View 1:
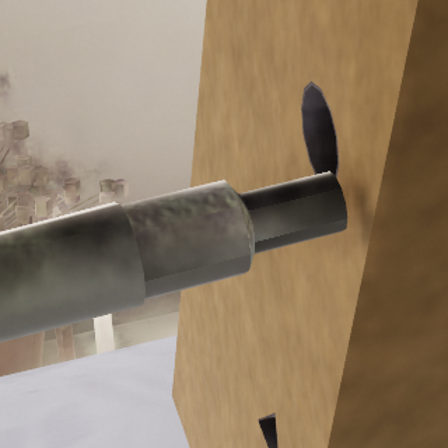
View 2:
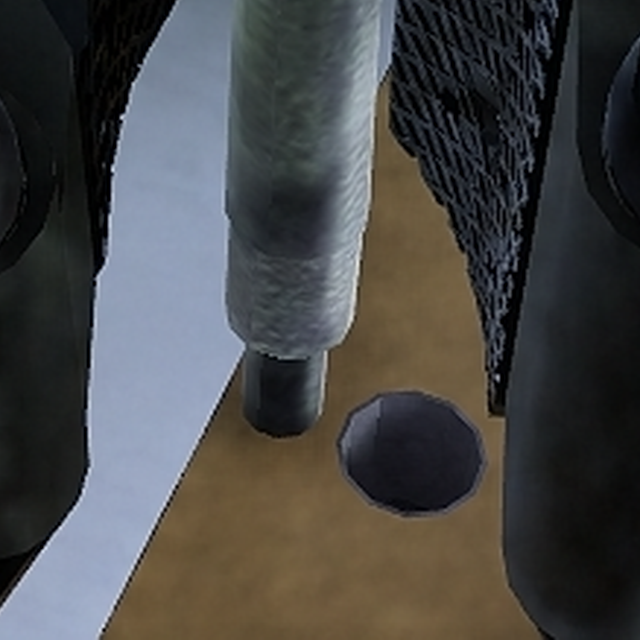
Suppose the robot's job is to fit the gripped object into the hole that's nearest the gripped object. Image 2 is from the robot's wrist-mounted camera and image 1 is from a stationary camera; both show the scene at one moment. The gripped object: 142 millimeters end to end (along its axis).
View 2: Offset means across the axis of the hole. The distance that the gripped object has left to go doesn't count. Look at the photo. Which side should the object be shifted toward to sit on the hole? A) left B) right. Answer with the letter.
B

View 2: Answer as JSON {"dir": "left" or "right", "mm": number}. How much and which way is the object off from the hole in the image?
{"dir": "left", "mm": 9.9}

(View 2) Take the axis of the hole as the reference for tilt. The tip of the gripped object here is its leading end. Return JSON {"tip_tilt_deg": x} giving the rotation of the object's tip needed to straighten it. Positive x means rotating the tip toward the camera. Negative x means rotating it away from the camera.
{"tip_tilt_deg": -2.7}

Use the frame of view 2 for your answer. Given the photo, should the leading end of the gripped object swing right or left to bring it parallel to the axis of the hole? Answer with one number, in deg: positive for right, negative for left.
-1.3

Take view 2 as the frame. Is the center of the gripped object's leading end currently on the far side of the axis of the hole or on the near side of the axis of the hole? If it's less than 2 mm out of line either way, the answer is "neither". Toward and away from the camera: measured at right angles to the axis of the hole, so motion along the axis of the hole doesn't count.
neither

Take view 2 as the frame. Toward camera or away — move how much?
0.9 mm toward the camera.
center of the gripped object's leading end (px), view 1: (336, 201)
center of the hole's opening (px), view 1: (319, 135)
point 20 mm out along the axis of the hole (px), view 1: (125, 170)
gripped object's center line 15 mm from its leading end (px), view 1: (187, 238)
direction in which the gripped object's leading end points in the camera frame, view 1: [0.91, -0.22, 0.35]
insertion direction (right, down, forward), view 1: [0.92, -0.17, 0.36]
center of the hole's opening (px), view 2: (411, 452)
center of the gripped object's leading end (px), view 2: (281, 405)
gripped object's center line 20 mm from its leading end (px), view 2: (296, 214)
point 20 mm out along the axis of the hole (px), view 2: (441, 276)
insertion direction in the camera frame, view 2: [-0.06, 0.78, 0.63]
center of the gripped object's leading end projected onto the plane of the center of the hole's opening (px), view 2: (279, 421)
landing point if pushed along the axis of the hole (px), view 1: (354, 198)
